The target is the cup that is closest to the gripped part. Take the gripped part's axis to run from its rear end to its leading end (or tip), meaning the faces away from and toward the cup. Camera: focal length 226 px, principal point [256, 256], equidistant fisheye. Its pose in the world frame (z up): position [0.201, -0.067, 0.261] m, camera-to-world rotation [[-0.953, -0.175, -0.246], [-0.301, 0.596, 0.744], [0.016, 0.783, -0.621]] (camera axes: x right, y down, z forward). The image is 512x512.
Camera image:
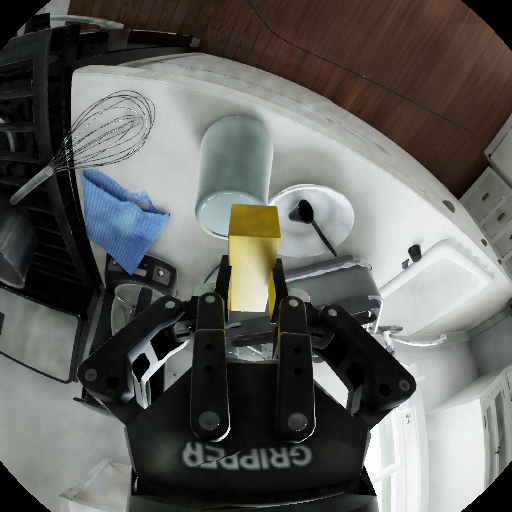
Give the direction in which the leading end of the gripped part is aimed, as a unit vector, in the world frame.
[-0.02, 0.04, -1.00]
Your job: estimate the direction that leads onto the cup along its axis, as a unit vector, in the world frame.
[0.00, 0.00, -1.00]
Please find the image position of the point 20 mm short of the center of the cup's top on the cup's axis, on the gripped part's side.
[228, 234]
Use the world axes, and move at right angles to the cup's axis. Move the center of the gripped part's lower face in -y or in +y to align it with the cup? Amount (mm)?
0.8 mm +y
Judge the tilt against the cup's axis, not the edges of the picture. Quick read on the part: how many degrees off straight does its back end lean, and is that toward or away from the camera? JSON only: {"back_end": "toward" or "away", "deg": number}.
{"back_end": "toward", "deg": 3}
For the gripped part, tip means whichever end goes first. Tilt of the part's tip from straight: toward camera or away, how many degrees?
Away, 3°
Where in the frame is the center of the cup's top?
[230, 216]
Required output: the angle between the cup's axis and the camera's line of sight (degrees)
42
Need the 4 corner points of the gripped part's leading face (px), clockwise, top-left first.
[231, 202], [277, 205], [263, 284], [232, 283]
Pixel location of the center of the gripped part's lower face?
[250, 251]
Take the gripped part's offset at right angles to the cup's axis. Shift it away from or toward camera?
Toward
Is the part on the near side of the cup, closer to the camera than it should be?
No
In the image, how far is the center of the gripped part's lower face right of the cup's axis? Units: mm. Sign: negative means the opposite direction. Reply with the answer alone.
16.3
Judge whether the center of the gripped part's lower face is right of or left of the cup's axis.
Right
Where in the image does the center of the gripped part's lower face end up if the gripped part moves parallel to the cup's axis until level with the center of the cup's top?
[250, 220]
